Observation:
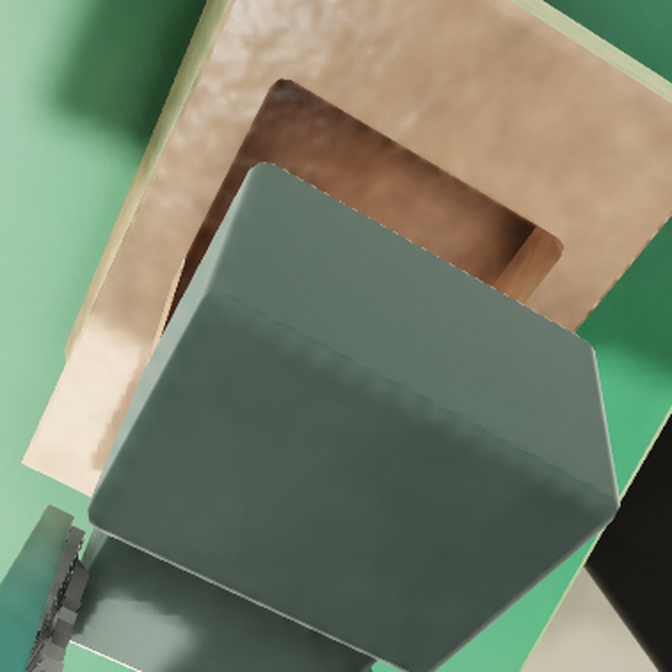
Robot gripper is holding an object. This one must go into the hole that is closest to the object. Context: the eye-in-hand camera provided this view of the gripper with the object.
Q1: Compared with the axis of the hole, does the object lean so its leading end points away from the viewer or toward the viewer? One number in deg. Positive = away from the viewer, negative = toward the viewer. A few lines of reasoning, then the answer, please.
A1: If it were straight, the object would be seen about 31° from end-on
It's seen about 38° from end-on
Its rear end leans 38 - 31 = 7° away from the viewer, so its leading end points toward the viewer
Answer: -7
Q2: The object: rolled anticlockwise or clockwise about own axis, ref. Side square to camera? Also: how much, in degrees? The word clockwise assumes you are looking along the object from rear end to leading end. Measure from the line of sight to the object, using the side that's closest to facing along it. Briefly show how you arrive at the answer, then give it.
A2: Across its leading end, its midline runs from (152, 352) to (447, 502)
Square to the camera, that would run from (140, 399) to (473, 461)
So it's rolled about 20° clockwise
Answer: 20° clockwise
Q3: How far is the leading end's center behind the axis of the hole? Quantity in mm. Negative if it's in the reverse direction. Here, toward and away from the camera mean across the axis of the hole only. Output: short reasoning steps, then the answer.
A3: Leading end at (305, 429), hole at (313, 342)
Gap along the axis ≈ 27.7 mm
Pushed straight in, it lands at (317, 339)
Its miss has a component of 3.1 px toward the viewer
Scale that way ≈ 5.78 px/mm
Offset = 3.1 / 5.78 = 0.5 mm
Answer: -0.5
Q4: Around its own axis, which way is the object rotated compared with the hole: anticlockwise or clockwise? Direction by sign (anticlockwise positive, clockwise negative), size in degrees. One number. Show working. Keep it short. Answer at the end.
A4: Across its leading end, its midline runs from (152, 352) to (447, 502)
Matched to the hole, that would run from (152, 352) to (447, 502)
So it's rolled about 0°
Answer: 0
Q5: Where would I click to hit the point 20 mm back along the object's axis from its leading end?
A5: (285, 531)
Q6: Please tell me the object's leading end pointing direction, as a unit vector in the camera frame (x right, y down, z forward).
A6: [0.18, -0.69, 0.71]
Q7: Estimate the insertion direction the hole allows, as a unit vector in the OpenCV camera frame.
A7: [0.13, -0.60, 0.79]
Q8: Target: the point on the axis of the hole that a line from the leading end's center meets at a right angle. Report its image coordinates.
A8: (300, 432)
